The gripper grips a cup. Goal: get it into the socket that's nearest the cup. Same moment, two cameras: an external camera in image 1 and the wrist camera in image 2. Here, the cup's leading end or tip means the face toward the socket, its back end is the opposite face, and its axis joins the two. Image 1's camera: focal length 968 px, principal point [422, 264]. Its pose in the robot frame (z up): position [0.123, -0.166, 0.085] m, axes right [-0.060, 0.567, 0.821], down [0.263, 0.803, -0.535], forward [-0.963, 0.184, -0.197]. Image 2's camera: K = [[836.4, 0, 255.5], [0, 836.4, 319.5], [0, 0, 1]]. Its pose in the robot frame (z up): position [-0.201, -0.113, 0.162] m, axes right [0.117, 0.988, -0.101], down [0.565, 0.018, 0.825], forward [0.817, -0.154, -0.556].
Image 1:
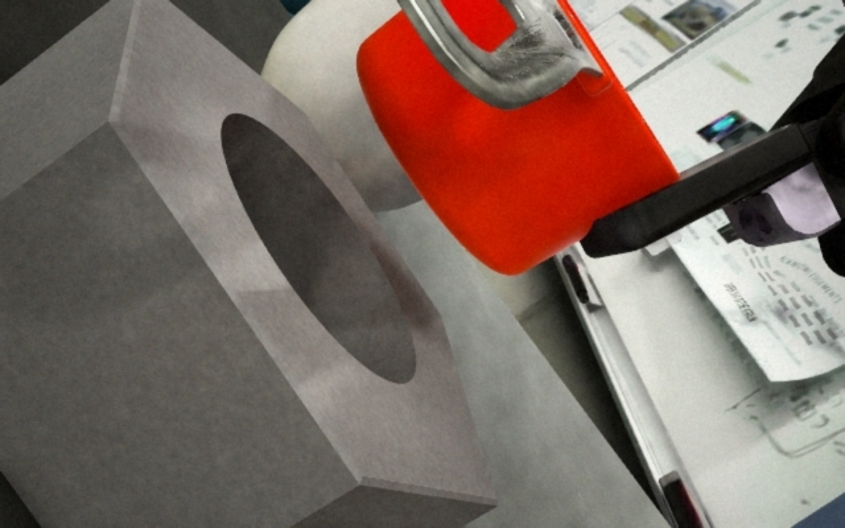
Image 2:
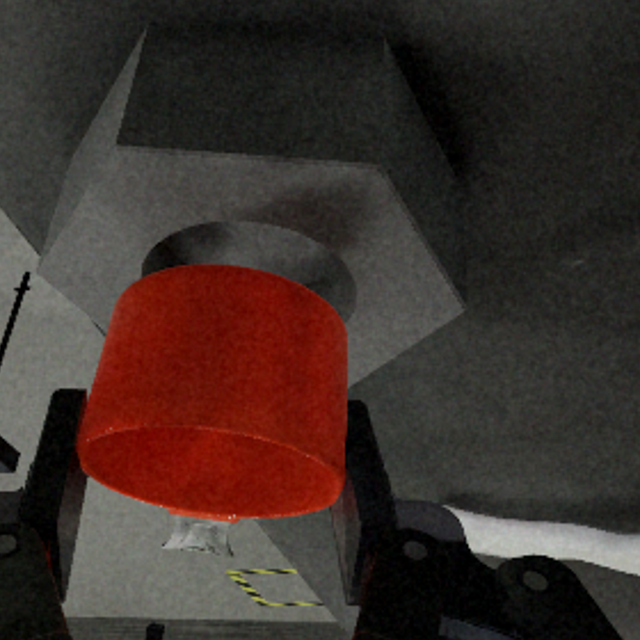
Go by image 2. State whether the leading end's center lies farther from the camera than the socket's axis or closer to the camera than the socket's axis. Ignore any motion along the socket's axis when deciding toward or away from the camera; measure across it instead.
Closer
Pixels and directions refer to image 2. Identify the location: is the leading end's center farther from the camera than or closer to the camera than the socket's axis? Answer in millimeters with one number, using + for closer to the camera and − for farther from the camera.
17
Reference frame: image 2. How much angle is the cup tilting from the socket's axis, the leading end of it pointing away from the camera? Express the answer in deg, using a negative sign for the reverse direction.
-4.5
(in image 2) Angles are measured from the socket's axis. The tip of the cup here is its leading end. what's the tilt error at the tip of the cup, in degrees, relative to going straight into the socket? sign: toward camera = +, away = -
+4.5°
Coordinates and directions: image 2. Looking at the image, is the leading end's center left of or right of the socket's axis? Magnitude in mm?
Left, 3 mm
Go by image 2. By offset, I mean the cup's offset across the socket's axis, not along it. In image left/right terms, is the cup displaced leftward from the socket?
Yes
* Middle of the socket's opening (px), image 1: [325, 246]
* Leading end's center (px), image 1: [434, 164]
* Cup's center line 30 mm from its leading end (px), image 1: [573, 69]
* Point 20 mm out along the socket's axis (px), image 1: [422, 181]
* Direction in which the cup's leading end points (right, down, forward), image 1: [-0.81, 0.53, 0.27]
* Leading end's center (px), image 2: [231, 322]
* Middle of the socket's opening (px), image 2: [248, 292]
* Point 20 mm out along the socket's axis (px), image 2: [239, 361]
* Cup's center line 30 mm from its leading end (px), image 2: [213, 452]
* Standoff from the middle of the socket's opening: 21 mm
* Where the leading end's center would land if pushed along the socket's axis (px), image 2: [242, 247]
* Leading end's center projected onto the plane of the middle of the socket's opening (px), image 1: [342, 226]
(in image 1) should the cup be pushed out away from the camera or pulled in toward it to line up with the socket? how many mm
pulled in toward the camera, 17 mm
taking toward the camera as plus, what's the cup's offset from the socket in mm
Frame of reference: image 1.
-17 mm
